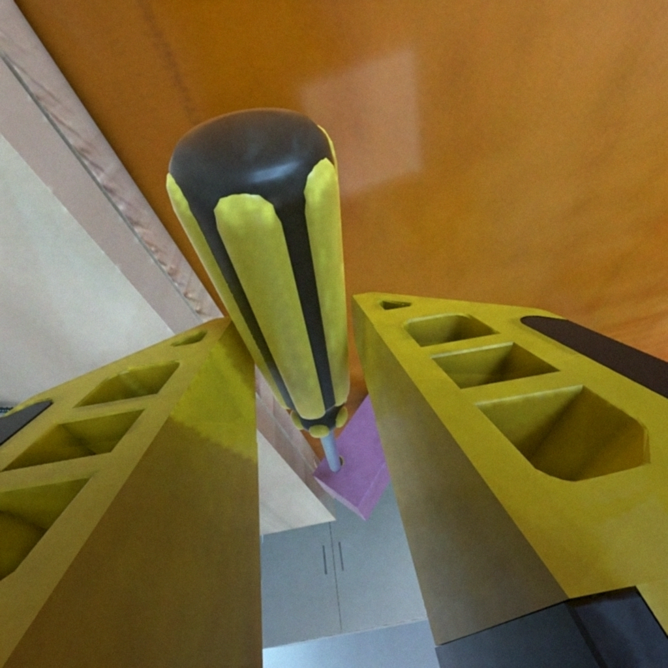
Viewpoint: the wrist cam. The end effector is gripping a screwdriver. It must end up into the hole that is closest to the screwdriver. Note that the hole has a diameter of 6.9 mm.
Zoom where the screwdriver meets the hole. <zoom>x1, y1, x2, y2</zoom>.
<zoom>280, 430, 380, 530</zoom>
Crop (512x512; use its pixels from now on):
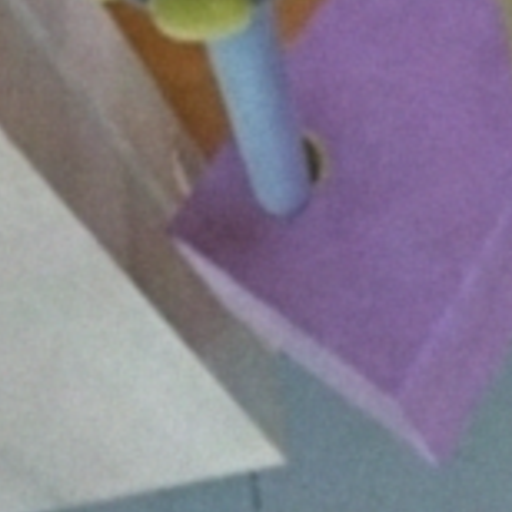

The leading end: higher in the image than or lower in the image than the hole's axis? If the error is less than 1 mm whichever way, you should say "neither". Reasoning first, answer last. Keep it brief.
Leading end at (290, 215), hole at (290, 165)
Gap along the axis ≈ 8.0 mm
Pushed straight in, it lands at (307, 241)
Its miss has a component of 77.4 px down in the image
Scale that way ≈ 9.47 px/mm
Offset = 77.4 / 9.47 = 8.2 mm
Answer: Lower

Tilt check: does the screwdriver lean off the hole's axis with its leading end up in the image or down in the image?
Up

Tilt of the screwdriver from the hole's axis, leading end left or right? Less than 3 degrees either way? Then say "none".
Left
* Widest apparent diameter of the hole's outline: 66 px
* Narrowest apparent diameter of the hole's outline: 59 px
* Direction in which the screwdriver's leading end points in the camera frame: [0.07, 0.58, 0.81]
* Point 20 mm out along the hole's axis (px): (246, 91)
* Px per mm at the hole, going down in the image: 9.2
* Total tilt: 11 degrees
